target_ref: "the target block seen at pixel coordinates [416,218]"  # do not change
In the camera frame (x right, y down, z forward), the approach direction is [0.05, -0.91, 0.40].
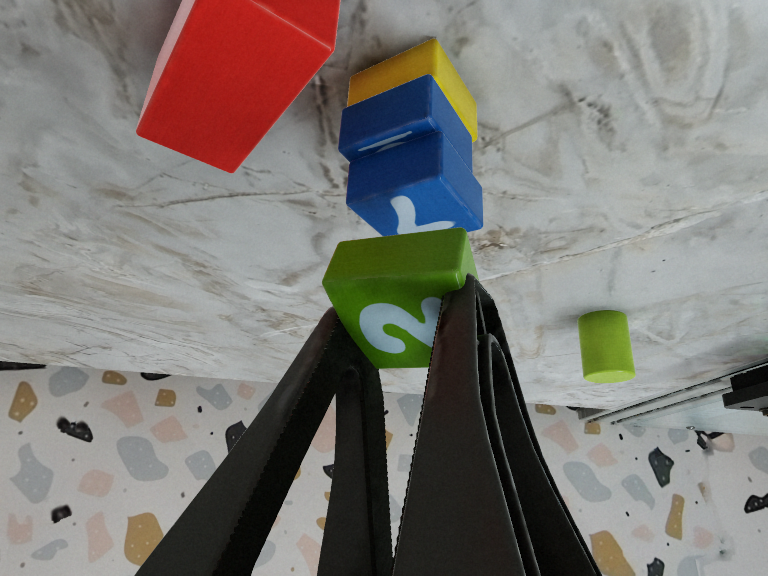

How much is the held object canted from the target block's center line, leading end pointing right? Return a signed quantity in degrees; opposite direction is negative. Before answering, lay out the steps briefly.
Leading end at [416, 281]
10 mm back along its center line: [408, 313]
If it were straight, that would be at [415, 323]
The difference has a component of 6.9 px left
At about 4.64 px/mm, that's 6.9 / 4.64 = 1.5 mm
Its tail end leans asin(1.5 / 10) = 9° that way, so its leading end points right
Final answer: 9

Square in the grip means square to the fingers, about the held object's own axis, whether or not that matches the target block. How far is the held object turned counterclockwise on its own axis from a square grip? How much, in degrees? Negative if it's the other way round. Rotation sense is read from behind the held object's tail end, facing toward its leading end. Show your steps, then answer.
Across its leading end, its midline runs from [358, 286] to [479, 276]
Square in the fingers, that would run from [362, 294] to [476, 267]
So it's rolled about 11° clockwise
Final answer: -11

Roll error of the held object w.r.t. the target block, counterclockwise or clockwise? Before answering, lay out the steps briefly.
Across its leading end, its midline runs from [358, 286] to [479, 276]
Matched to the target block, that would run from [363, 295] to [475, 266]
So it's rolled about 11° clockwise
Final answer: Clockwise

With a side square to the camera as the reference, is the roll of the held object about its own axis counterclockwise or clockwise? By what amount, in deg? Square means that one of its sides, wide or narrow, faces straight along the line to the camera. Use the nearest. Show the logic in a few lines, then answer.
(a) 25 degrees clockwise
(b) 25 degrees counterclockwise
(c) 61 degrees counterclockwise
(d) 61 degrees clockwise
Across its leading end, its midline runs from [358, 286] to [479, 276]
Square to the camera, that would run from [355, 266] to [478, 296]
So it's rolled about 25° counterclockwise
Final answer: b

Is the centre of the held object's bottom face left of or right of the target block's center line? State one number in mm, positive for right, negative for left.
0.4

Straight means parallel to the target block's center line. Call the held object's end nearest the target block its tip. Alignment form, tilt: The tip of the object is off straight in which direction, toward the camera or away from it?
The tip is off straight by 22° away from the camera.

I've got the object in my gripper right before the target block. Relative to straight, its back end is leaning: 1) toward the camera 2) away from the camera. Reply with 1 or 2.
1

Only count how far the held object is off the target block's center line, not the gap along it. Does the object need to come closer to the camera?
No.

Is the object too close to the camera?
Yes.
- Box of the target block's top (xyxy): [343, 175, 486, 251]
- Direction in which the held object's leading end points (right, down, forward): [0.21, -0.69, 0.69]
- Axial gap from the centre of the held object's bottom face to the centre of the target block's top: 24.4 mm
